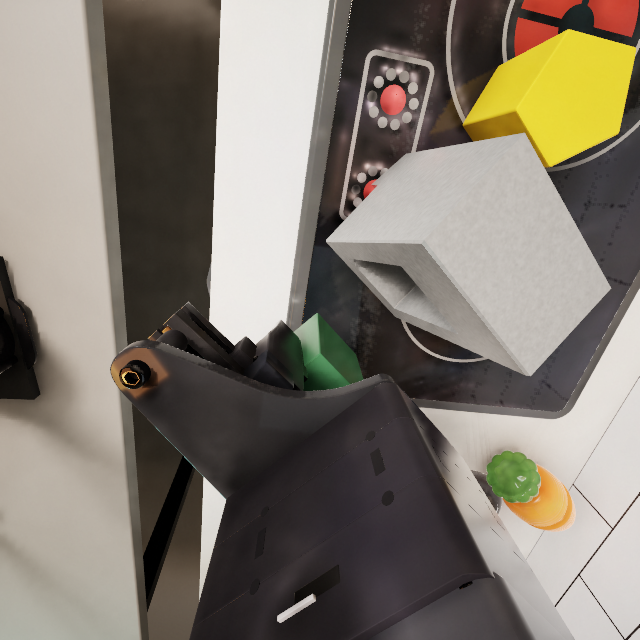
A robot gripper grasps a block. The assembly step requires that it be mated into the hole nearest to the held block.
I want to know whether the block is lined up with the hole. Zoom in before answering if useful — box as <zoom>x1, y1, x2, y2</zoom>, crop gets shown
<zoom>260, 180, 490, 410</zoom>
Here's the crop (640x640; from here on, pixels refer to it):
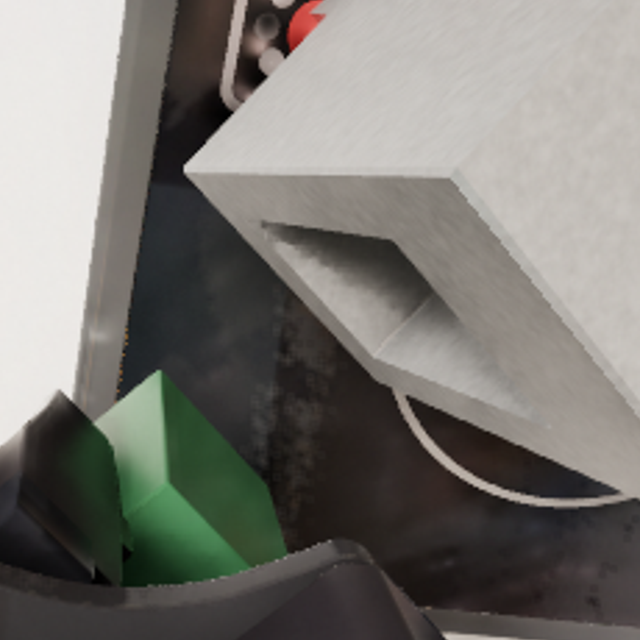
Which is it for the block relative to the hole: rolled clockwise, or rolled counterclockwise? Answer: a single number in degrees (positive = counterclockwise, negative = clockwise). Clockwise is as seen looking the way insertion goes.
4
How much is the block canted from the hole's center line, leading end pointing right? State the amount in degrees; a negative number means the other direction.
9
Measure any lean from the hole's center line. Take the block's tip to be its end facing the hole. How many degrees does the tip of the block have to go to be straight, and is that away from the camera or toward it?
12°, away from the camera
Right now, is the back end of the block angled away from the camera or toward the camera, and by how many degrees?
Away from the camera, 12 degrees
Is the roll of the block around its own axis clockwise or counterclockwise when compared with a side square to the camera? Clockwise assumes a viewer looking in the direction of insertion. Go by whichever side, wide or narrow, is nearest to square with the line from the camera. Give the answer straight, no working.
clockwise
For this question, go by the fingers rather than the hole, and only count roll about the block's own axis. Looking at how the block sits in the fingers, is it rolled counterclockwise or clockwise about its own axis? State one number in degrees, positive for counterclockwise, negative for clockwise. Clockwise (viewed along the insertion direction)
0
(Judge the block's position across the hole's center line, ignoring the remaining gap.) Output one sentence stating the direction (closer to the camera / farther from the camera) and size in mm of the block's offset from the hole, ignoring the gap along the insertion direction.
The block is 3.4 mm farther from the camera.
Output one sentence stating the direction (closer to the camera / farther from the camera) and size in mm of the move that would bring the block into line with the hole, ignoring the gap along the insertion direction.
Move it 3.4 mm closer to the camera.
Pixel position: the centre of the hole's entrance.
(381,311)
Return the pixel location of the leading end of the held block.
(227,484)
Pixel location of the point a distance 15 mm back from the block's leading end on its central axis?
(141,550)
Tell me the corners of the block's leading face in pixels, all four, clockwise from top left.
(159,367), (268,486), (312,631), (167,480)
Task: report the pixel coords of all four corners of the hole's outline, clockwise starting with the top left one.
(246,218), (392,239), (553,429), (373,357)
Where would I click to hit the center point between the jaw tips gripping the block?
(116,538)
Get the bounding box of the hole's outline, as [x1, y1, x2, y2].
[246, 218, 553, 429]
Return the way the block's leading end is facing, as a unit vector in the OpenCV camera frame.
[0.76, -0.62, -0.20]
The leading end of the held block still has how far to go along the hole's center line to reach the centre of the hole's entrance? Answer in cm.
2.99 cm
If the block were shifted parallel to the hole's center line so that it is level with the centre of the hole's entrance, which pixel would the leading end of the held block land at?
(381,319)
